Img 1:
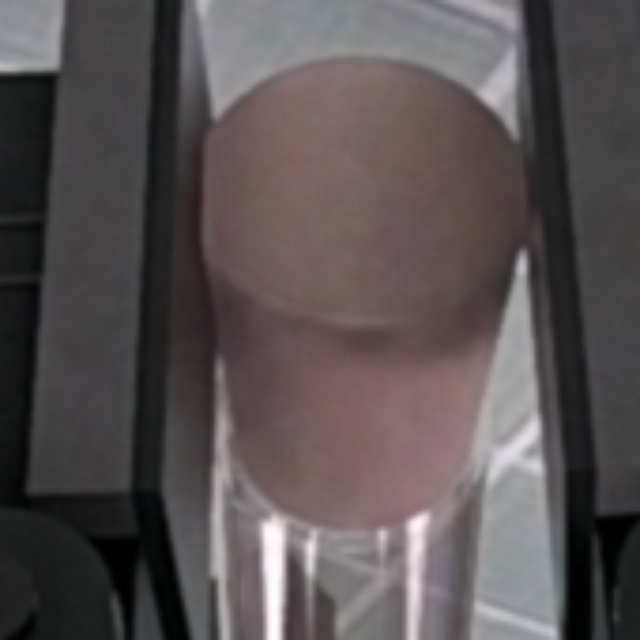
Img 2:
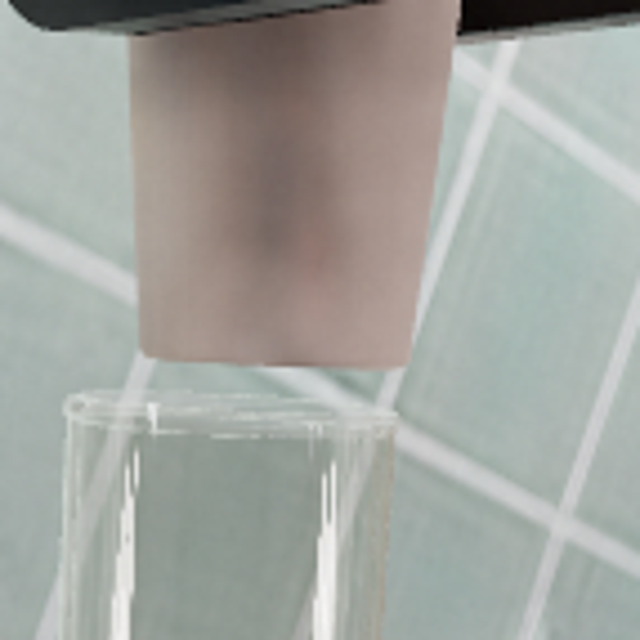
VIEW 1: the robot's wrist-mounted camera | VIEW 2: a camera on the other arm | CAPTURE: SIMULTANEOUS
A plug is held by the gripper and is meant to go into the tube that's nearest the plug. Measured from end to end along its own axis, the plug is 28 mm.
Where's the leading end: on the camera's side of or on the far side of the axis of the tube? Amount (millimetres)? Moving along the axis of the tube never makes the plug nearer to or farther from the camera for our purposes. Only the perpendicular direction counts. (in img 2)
camera's side, 1.7 mm

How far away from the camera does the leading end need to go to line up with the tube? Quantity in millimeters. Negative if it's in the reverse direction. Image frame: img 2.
1.7

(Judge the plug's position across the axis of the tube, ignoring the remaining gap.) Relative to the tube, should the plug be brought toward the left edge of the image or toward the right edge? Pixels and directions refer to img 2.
It should be brought toward the left edge.

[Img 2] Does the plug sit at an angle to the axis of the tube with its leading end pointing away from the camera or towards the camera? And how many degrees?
towards, 1°
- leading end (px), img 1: (354, 434)
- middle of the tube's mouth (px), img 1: (350, 417)
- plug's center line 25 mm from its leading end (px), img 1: (359, 209)
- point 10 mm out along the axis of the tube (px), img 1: (351, 336)
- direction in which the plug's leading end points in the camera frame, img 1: [0.00, 0.53, 0.85]
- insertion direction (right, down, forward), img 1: [0.00, 0.52, 0.85]
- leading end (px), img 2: (273, 364)
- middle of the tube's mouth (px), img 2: (232, 404)
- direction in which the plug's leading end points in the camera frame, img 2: [-0.04, 0.99, 0.17]
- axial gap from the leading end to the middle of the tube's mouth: 2.5 mm
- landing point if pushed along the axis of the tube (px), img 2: (270, 407)
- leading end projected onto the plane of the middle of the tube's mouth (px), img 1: (353, 453)
